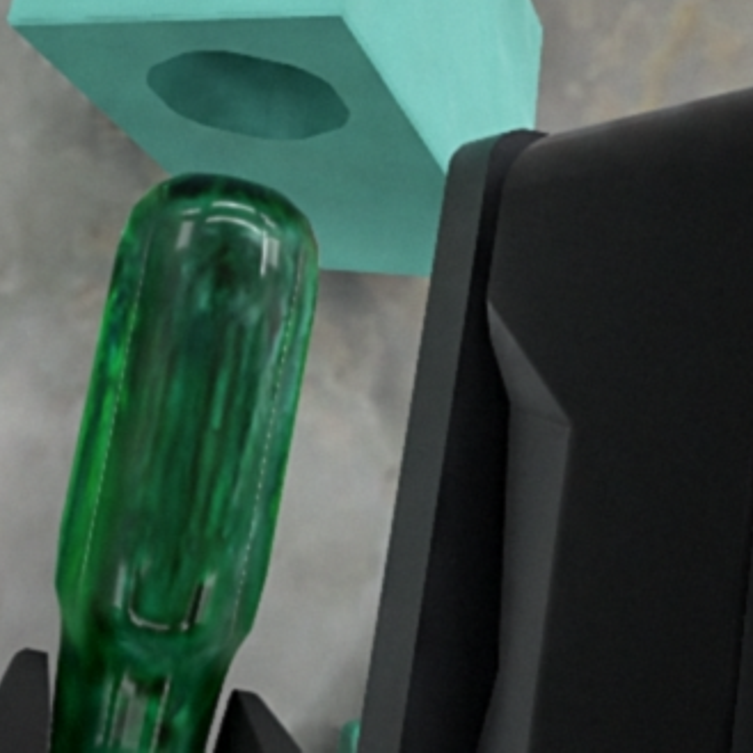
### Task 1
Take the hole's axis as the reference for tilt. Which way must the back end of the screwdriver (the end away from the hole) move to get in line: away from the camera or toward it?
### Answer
Toward it
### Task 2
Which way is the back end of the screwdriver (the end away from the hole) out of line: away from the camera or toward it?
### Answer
Away from the camera
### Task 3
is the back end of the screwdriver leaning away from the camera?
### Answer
yes
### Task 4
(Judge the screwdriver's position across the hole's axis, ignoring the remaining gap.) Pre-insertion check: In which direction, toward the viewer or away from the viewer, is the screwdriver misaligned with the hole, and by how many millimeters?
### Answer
Toward the viewer, 2 mm
